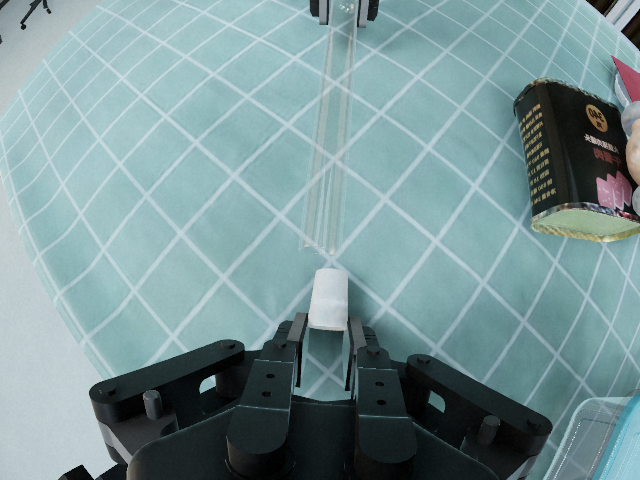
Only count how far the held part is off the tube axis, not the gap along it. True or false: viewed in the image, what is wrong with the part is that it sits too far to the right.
True

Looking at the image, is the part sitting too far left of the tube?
No

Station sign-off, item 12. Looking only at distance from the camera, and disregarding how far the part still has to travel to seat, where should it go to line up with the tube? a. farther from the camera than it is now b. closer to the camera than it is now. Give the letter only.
b

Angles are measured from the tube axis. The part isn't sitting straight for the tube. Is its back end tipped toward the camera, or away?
Toward

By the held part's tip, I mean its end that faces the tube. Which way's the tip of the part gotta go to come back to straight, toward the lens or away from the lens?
Toward
